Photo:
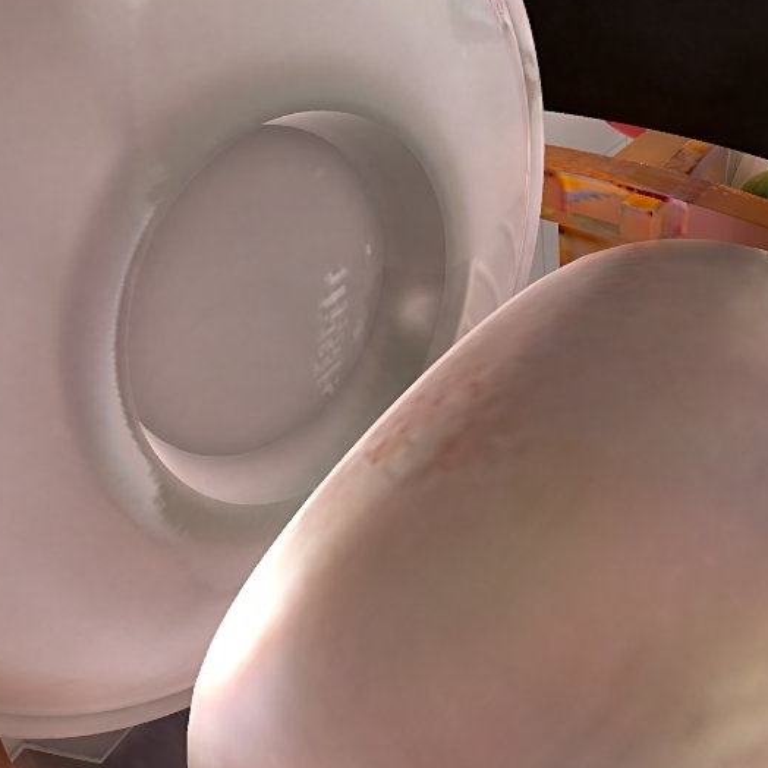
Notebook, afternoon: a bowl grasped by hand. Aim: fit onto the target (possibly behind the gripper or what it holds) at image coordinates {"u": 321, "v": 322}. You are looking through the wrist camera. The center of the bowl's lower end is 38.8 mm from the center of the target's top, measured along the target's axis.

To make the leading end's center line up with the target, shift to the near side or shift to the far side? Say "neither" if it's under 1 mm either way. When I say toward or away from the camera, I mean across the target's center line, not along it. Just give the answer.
near side
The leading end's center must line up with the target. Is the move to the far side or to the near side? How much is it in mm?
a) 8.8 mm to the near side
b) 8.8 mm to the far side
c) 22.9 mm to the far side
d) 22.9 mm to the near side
d
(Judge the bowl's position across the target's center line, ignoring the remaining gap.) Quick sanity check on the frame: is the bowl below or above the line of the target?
Below
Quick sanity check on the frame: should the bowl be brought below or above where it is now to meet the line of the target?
Above
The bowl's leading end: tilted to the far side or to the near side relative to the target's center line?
near side
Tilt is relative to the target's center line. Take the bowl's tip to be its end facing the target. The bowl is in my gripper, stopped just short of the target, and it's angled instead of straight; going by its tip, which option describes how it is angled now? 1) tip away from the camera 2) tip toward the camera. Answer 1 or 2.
2
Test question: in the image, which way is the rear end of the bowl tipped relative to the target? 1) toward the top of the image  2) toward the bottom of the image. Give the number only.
2
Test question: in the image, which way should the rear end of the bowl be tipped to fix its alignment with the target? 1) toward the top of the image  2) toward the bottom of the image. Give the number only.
1
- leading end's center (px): (412, 492)
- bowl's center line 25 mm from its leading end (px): (479, 553)
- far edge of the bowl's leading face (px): (459, 479)
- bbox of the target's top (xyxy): [87, 73, 466, 535]
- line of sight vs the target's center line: 45 degrees
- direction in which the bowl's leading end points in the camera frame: [-0.74, -0.65, 0.14]
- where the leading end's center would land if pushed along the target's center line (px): (319, 436)
